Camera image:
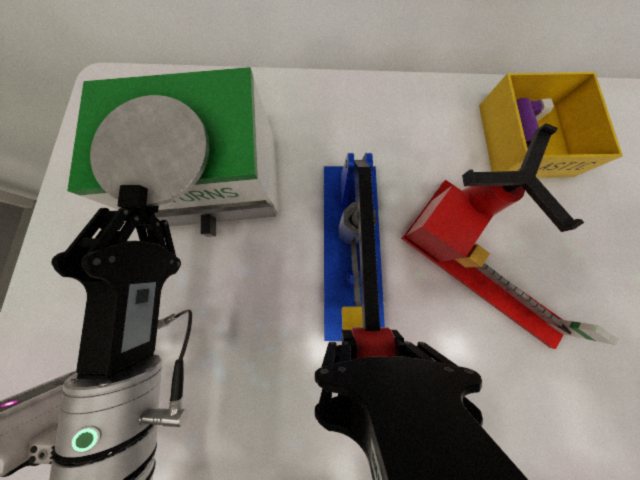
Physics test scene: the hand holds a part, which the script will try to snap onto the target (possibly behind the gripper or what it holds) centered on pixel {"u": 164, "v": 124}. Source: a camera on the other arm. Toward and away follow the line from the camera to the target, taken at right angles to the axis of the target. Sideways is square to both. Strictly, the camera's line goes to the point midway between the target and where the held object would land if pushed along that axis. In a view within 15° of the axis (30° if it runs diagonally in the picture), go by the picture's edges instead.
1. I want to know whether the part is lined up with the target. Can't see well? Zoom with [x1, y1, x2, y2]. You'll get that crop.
[0, 0, 370, 370]
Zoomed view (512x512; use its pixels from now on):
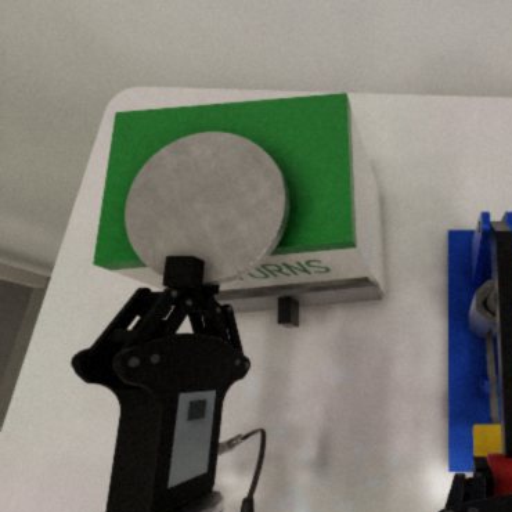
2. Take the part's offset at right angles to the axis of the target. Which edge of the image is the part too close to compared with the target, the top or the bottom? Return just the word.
bottom
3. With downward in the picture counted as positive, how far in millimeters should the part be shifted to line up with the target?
-25.6 mm
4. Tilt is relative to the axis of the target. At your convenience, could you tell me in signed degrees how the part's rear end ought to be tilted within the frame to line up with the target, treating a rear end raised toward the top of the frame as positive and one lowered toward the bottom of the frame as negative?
+4°
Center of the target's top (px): [227, 172]
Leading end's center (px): [211, 209]
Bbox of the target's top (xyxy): [91, 92, 353, 265]
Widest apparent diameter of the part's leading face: 161 px
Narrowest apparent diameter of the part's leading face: 141 px
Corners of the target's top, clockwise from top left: [114, 111], [347, 92], [353, 241], [91, 265]
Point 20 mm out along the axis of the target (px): [205, 150]
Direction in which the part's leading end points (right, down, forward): [0.02, 0.13, 0.99]
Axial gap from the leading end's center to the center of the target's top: 6.8 mm
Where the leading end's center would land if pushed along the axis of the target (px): [219, 215]
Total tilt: 4°
